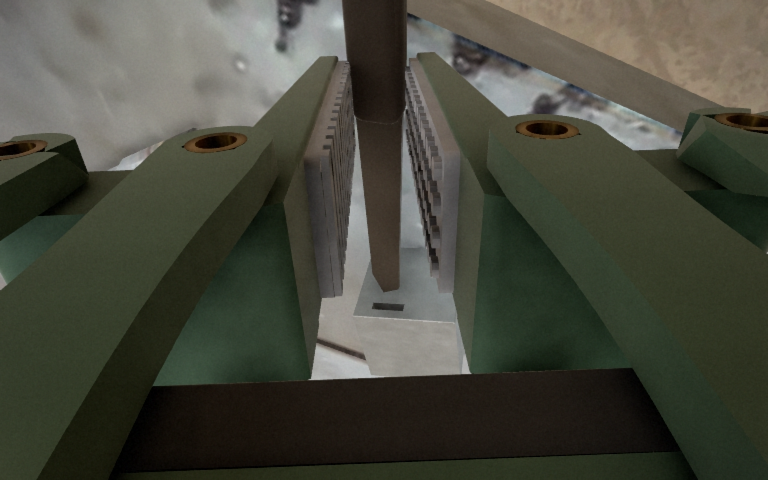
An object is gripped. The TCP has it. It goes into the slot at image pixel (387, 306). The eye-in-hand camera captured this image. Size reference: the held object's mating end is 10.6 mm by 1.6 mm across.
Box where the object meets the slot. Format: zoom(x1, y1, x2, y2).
zoom(310, 220, 450, 360)
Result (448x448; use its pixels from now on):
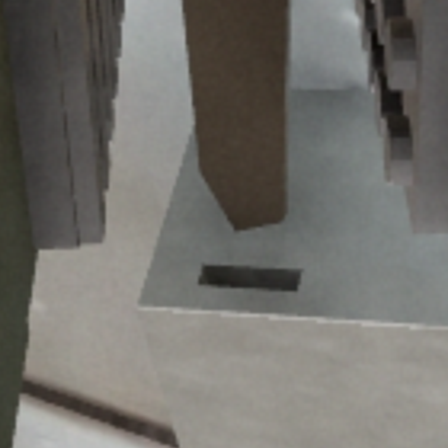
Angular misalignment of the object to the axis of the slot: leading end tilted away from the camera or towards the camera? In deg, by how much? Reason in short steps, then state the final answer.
Leading end at (243, 228)
30 mm back along its center line: (236, 54)
If it were straight, that would be at (201, 43)
The difference has a component of 17.1 px towards the camera
At about 6.14 px/mm, that's 17.1 / 6.14 = 2.8 mm
Its rear end leans asin(2.8 / 30) = 5° that way, so its leading end points away from the camera
So: Away, 5°
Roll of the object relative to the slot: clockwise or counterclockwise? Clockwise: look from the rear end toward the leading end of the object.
Clockwise
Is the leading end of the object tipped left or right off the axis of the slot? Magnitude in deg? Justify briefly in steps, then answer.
Leading end at (243, 228)
30 mm back along its center line: (236, 54)
If it were straight, that would be at (201, 43)
The difference has a component of 31.2 px right
At about 9.4 px/mm, that's 31.2 / 9.4 = 3.3 mm
Its rear end leans asin(3.3 / 30) = 6° that way, so its leading end points left
So: Left, 6°
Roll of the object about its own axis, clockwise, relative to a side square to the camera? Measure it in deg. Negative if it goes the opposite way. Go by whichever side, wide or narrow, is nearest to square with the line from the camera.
19
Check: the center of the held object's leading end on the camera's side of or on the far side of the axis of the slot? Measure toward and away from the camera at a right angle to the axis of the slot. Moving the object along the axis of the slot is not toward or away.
Far side
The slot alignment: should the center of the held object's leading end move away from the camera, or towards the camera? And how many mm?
Towards, 5.4 mm
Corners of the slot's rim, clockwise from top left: (202, 264), (302, 270), (297, 291), (196, 285)
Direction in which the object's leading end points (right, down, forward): [0.03, 0.69, 0.72]
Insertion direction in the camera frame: [0.15, 0.73, 0.66]
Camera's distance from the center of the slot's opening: 18.0 cm
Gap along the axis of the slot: 2.7 mm
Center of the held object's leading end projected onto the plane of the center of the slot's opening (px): (247, 243)
